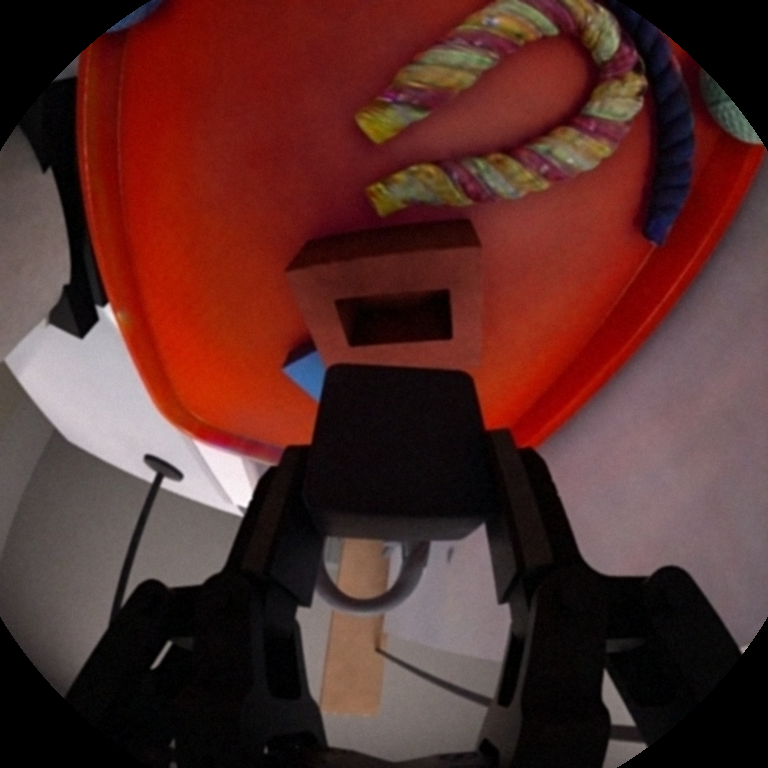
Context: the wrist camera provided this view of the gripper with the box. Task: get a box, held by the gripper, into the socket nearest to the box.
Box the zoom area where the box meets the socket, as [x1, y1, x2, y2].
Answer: [250, 160, 600, 510]
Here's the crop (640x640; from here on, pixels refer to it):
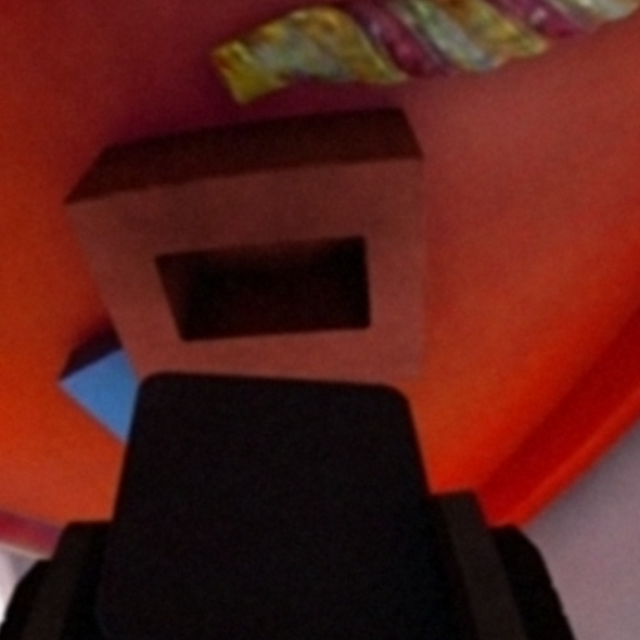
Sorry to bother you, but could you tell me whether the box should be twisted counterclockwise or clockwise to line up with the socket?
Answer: Counterclockwise
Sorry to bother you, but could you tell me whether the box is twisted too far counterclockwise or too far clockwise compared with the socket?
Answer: Clockwise
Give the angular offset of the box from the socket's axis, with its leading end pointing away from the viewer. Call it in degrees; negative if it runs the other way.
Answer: 1
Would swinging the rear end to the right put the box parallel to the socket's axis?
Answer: no
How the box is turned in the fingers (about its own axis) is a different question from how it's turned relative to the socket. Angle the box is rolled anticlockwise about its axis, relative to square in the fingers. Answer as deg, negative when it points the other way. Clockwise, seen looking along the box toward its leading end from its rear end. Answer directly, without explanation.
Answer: -14
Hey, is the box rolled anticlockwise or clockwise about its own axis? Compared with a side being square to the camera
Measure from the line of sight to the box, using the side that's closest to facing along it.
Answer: clockwise
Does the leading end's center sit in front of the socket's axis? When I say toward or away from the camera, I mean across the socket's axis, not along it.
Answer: no
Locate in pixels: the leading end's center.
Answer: [268, 422]
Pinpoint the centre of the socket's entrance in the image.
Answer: [265, 292]
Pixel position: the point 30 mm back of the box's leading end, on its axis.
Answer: [271, 586]
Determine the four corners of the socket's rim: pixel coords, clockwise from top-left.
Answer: [152, 256], [366, 234], [371, 328], [181, 342]
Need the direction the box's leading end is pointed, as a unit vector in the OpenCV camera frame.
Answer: [0.01, -0.74, 0.68]
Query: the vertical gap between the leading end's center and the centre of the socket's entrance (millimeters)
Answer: 33.7 mm
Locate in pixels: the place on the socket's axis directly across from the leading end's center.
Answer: [250, 413]
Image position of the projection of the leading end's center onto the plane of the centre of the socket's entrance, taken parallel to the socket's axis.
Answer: [280, 300]
